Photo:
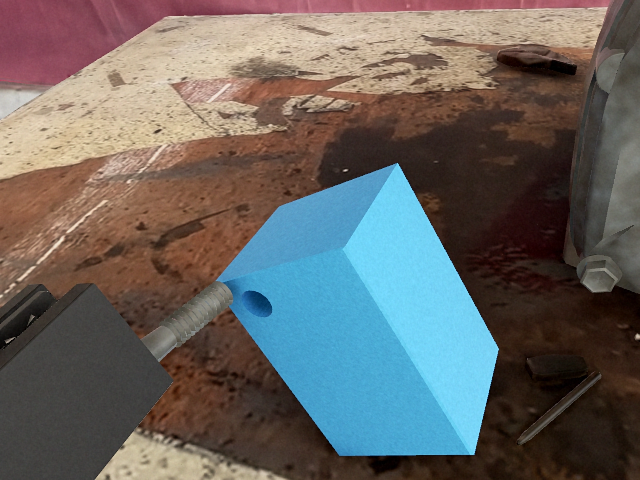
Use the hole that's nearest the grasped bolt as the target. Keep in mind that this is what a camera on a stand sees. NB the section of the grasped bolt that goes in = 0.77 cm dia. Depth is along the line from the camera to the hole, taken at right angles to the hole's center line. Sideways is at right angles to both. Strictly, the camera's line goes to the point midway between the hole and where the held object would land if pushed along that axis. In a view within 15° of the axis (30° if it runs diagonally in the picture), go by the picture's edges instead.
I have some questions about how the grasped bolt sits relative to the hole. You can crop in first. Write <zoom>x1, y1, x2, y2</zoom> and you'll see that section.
<zoom>150, 220, 350, 420</zoom>
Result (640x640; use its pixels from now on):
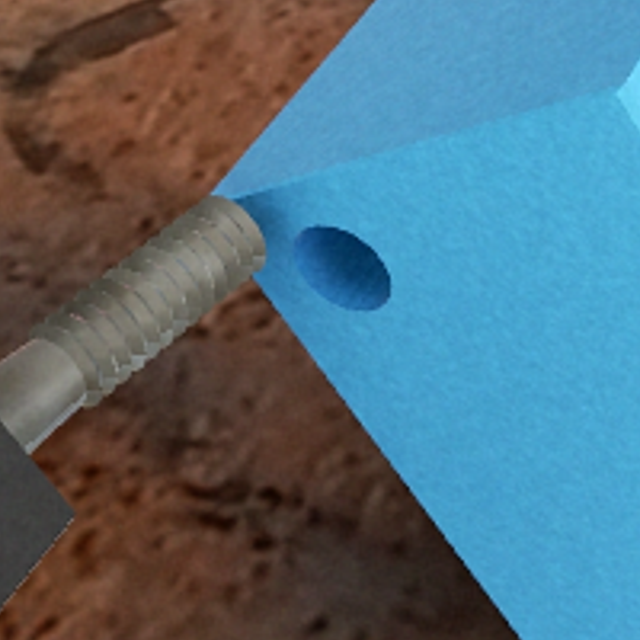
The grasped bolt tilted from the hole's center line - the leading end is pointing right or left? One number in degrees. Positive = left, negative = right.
-10.6
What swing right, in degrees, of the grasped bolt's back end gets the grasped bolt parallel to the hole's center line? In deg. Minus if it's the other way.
10.6
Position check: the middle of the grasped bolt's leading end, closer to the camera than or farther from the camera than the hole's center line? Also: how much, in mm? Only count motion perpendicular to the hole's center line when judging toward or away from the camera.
closer, 1.0 mm
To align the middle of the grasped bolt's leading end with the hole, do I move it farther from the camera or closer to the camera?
farther
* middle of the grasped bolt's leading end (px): [231, 234]
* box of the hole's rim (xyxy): [292, 225, 391, 311]
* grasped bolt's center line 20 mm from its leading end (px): [57, 371]
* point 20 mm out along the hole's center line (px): [222, 432]
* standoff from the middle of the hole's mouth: 4.9 mm
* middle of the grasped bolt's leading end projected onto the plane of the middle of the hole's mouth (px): [260, 198]
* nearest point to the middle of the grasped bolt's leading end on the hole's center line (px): [314, 306]
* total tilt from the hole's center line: 10.8°
